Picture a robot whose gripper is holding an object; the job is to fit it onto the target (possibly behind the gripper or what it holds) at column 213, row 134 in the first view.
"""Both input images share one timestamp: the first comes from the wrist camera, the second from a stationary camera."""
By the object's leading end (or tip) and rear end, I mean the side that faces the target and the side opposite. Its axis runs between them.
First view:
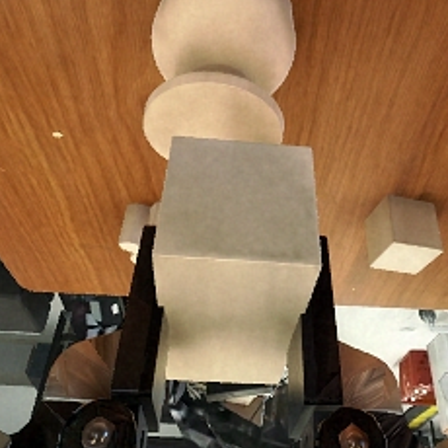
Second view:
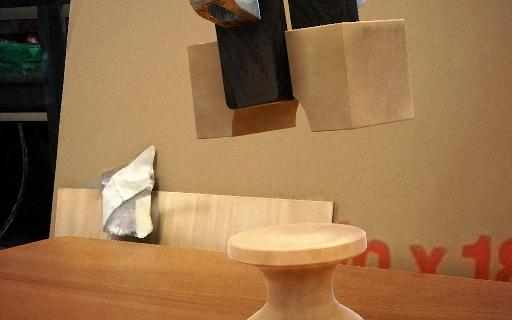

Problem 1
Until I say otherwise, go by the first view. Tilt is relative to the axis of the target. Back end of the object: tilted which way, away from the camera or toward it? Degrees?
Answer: Toward the camera, 3.7°

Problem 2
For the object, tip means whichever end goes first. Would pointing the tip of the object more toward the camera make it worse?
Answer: No

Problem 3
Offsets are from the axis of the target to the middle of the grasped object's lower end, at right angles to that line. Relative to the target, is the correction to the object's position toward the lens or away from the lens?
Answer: Away from the lens

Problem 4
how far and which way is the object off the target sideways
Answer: 8.0 mm right
